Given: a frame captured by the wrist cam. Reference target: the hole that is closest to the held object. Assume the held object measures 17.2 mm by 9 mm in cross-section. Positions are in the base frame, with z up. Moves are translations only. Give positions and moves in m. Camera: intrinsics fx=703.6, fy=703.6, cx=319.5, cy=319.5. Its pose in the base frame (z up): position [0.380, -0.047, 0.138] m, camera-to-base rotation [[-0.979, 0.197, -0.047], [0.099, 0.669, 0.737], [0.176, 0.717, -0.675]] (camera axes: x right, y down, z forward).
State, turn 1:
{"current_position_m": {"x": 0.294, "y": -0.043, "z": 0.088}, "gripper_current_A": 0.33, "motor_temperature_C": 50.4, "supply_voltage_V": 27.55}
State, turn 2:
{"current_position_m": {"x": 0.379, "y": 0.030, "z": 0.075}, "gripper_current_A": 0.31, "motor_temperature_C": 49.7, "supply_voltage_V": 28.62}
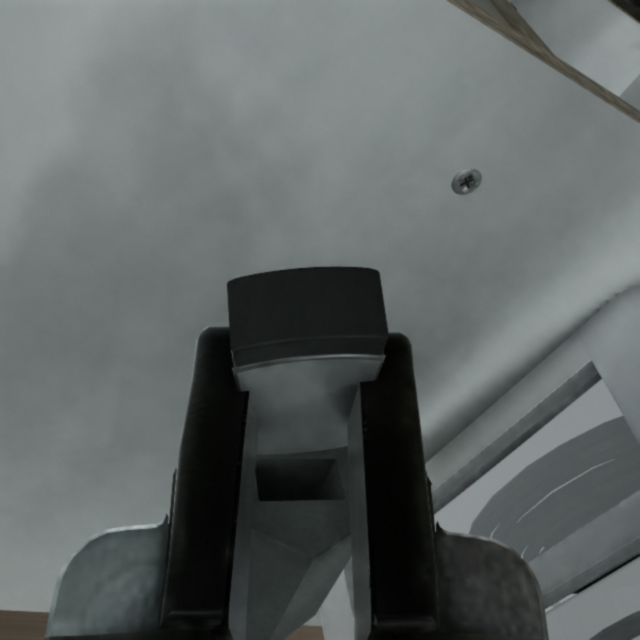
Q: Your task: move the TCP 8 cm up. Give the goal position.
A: {"x": 0.379, "y": 0.030, "z": 0.155}
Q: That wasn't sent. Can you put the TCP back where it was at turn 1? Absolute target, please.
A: {"x": 0.294, "y": -0.043, "z": 0.088}
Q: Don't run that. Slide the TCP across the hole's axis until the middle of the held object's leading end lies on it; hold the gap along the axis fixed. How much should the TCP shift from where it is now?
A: {"x": -0.006, "y": 0.002, "z": -0.004}
